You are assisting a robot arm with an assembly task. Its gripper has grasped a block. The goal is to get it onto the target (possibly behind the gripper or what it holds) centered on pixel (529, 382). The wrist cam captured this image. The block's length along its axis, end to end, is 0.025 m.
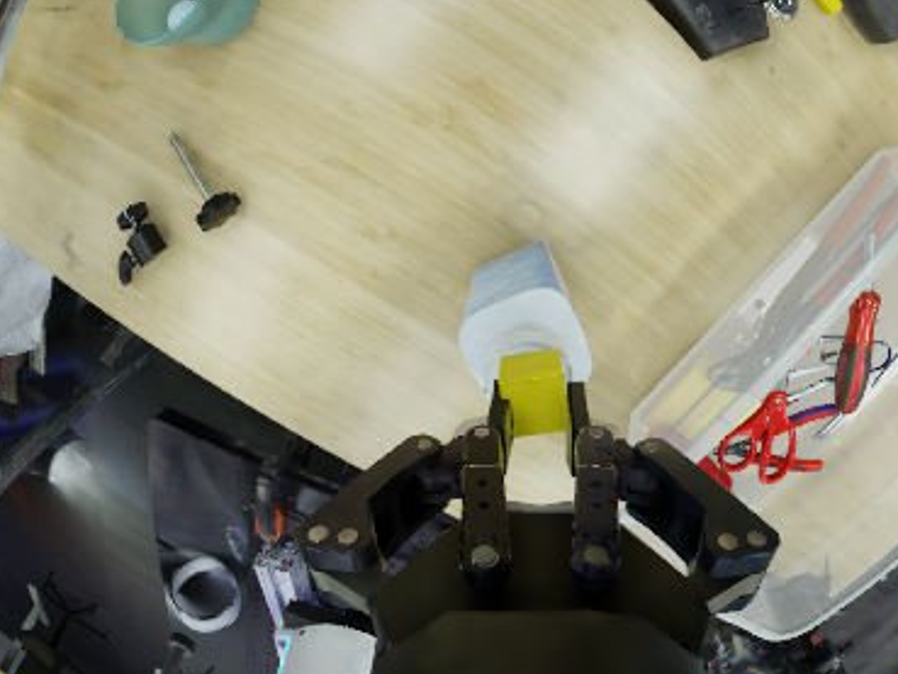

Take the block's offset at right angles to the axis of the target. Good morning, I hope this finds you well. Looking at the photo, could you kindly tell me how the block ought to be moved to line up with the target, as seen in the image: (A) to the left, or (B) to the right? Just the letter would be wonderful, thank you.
A
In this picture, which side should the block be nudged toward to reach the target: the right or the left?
It should be nudged toward the left.
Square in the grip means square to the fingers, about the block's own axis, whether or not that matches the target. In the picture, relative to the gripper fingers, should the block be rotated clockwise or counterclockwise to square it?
It should be rotated clockwise.
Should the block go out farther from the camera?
Yes
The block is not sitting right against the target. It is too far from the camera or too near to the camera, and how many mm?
Too near to the camera, by 3.8 mm.
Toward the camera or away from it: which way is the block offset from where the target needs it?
Toward
